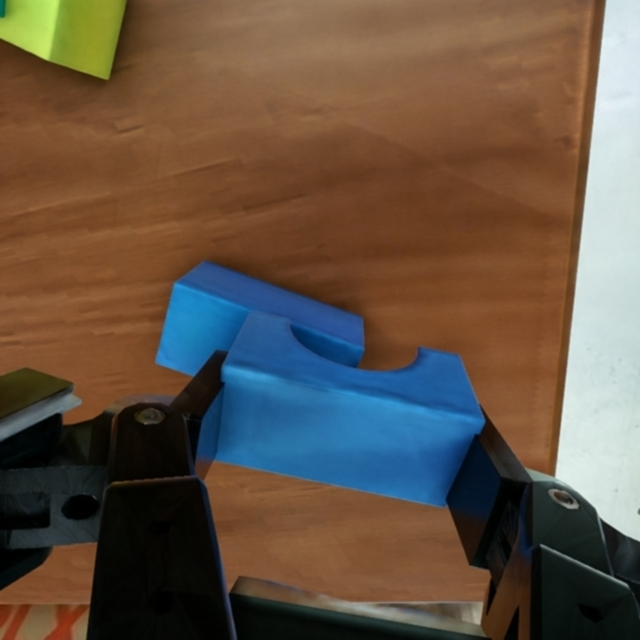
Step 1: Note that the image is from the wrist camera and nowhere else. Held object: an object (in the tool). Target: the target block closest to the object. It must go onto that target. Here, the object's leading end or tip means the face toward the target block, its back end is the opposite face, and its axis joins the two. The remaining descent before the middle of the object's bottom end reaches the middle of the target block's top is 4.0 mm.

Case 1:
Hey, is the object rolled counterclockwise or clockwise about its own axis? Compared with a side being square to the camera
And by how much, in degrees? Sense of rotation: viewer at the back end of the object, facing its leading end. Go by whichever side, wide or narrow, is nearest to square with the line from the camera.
9.4° clockwise
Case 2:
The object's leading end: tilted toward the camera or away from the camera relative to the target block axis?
toward
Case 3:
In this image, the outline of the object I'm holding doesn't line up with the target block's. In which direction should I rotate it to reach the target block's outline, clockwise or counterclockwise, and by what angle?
Clockwise, 8.2°.
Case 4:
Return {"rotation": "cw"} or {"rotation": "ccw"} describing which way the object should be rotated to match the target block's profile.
{"rotation": "cw"}
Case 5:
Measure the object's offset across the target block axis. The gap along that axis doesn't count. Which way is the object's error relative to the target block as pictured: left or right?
Right
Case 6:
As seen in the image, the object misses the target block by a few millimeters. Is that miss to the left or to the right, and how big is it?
To the right, 26.8 mm
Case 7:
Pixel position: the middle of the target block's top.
(257, 357)
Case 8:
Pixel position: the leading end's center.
(344, 373)
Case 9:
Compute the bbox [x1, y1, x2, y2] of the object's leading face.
[239, 309, 460, 431]
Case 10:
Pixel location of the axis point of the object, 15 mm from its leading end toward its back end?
(342, 405)
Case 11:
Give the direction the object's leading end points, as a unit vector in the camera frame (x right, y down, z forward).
[0.08, -0.44, 0.89]
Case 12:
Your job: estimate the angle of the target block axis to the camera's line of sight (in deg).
29.1
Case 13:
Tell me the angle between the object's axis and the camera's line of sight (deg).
33.5
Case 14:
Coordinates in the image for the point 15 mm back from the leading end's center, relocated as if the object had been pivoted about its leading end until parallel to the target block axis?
(343, 401)
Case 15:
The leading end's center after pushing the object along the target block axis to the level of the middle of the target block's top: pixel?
(345, 367)
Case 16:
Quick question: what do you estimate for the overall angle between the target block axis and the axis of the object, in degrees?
5.1
